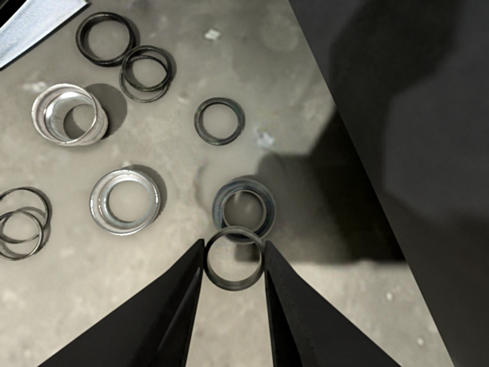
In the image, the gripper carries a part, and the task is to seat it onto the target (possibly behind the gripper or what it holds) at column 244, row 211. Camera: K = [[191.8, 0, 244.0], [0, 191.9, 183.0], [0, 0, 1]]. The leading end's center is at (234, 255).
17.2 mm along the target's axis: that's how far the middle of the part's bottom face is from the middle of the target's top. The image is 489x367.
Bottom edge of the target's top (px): (244, 239)
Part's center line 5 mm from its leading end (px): (234, 259)
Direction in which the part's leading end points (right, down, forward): [-0.02, -0.03, 1.00]
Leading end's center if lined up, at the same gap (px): (246, 213)
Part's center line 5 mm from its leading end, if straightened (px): (234, 258)
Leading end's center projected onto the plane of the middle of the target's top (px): (234, 248)
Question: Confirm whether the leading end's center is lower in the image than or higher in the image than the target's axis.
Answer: Lower
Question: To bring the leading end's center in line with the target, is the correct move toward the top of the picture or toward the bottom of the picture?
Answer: Up
